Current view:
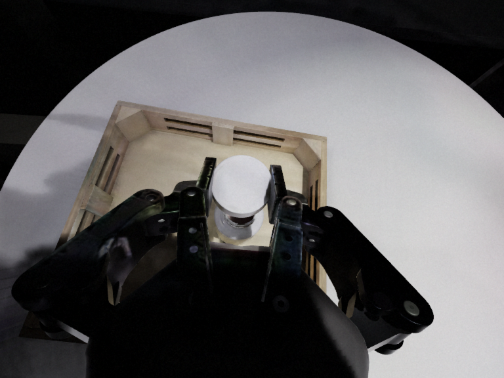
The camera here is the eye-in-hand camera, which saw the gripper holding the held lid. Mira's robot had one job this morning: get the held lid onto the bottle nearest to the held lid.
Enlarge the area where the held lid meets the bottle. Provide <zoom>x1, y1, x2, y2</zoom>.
<zoom>180, 140, 300, 260</zoom>
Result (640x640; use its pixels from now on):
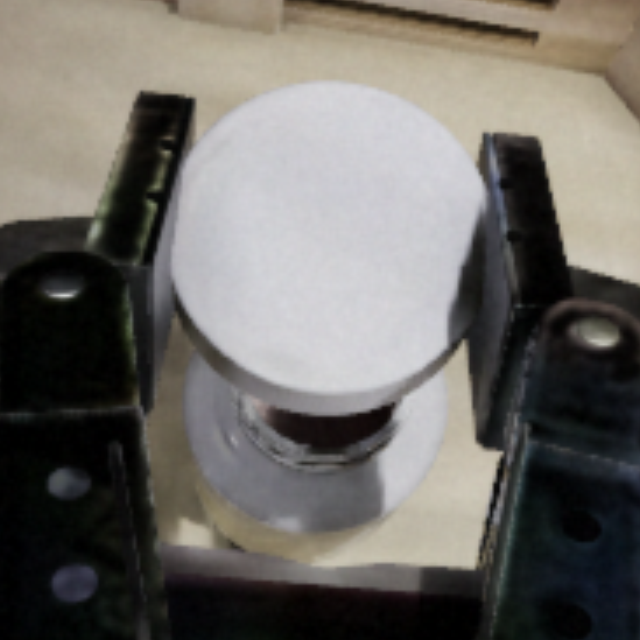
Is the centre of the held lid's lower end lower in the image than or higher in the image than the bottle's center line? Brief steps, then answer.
Leading end at (327, 259), bottle at (326, 366)
Gap along the axis ≈ 77.0 mm
Pushed straight on, it lands at (299, 400)
Its miss has a component of 34.5 px down in the image
Scale that way ≈ 5.16 px/mm
Offset = 34.5 / 5.16 = 6.7 mm
So: lower
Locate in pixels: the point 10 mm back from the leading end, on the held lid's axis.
(332, 233)
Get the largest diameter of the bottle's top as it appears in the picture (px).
185 px
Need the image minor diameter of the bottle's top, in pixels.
175 px
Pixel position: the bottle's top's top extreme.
(328, 278)
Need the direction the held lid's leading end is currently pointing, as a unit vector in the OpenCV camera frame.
[-0.11, 0.31, 0.94]
